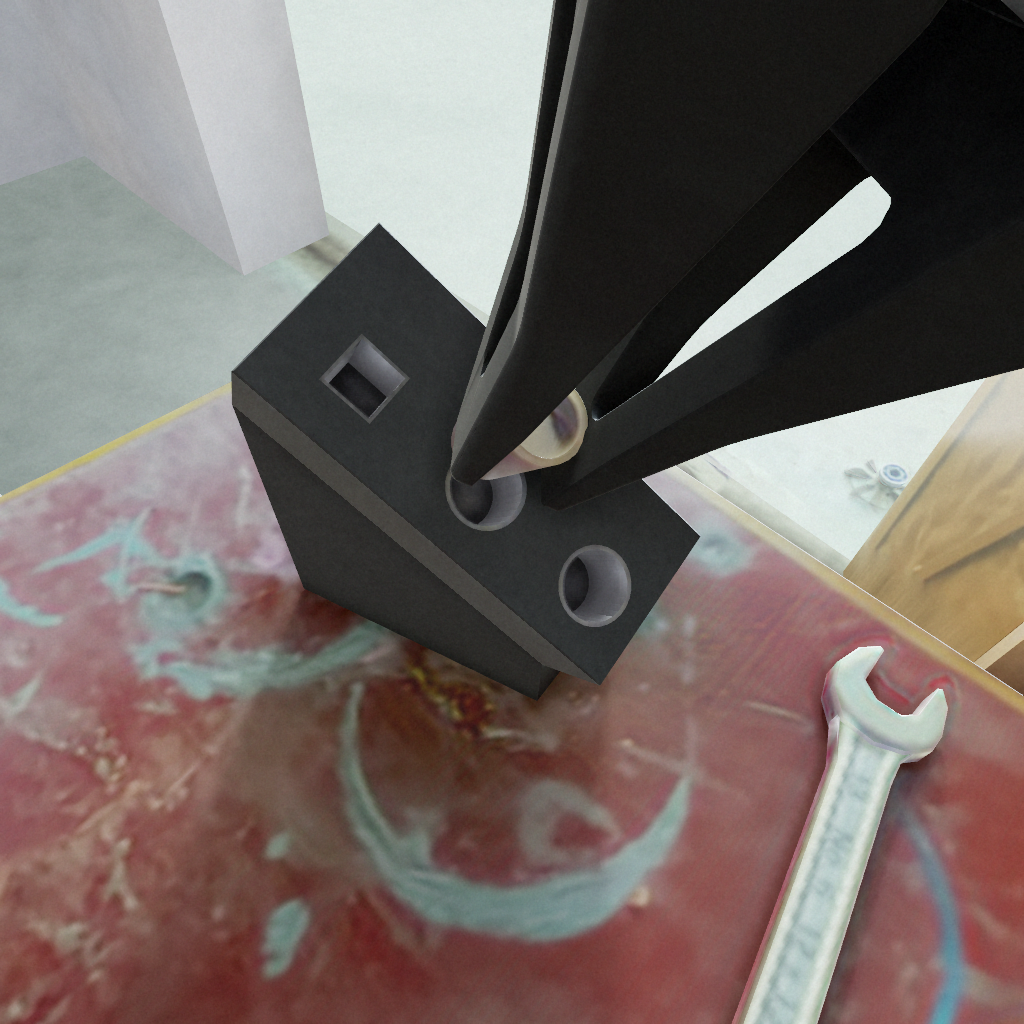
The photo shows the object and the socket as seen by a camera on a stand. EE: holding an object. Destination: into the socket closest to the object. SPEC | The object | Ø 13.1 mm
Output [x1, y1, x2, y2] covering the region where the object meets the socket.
[250, 350, 560, 660]
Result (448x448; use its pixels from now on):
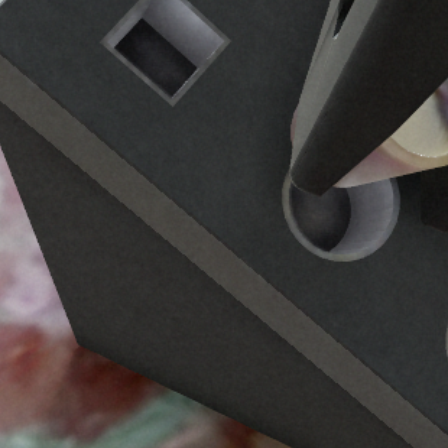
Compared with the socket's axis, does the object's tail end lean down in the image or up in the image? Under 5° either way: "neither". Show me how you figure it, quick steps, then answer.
Leading end at (340, 134)
20 mm back along its center line: (402, 111)
If it were straight, that would be at (402, 107)
The difference has a component of 3.5 px down in the image
At about 9.48 px/mm, that's 3.5 / 9.48 = 0.4 mm
Its tail end leans asin(0.4 / 20) = 1° that way, so its leading end points up in the image
Answer: neither
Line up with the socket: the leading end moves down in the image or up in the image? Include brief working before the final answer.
Leading end at (340, 134), socket at (342, 199)
Gap along the axis ≈ 2.2 mm
Pushed straight in, it lands at (335, 137)
Its miss has a component of 60.6 px up in the image
Scale that way ≈ 7.95 px/mm
Offset = 60.6 / 7.95 = 7.6 mm
Answer: down
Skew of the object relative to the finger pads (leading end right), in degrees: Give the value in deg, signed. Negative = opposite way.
0
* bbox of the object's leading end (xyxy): [290, 82, 389, 187]
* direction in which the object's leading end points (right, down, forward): [-0.36, 0.03, 0.93]
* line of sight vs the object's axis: 21°
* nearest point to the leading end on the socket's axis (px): (348, 197)
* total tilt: 1°
